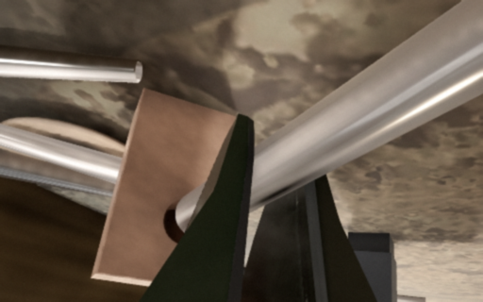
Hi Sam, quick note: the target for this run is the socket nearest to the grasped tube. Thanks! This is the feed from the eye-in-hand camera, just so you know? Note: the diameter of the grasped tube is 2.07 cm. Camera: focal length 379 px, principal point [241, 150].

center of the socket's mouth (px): [186, 221]
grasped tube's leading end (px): [197, 214]
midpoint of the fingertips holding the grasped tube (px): [260, 151]
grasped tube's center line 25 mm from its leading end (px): [212, 205]
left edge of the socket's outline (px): [163, 219]
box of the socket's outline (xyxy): [163, 198, 209, 245]
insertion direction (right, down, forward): [-0.39, 0.34, 0.86]
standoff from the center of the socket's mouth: 1.5 mm
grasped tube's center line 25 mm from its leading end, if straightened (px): [215, 202]
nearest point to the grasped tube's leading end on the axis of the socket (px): [187, 220]

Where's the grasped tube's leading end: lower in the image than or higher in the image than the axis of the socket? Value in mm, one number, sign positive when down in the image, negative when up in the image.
-3.4

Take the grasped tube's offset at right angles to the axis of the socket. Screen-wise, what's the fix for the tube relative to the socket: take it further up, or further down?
Take it further down on the screen.

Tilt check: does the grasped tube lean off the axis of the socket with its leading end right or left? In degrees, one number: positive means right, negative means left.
3

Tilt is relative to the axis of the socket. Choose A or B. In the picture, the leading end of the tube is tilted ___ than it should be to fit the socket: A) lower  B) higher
B

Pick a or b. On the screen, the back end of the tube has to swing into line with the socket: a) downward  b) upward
b
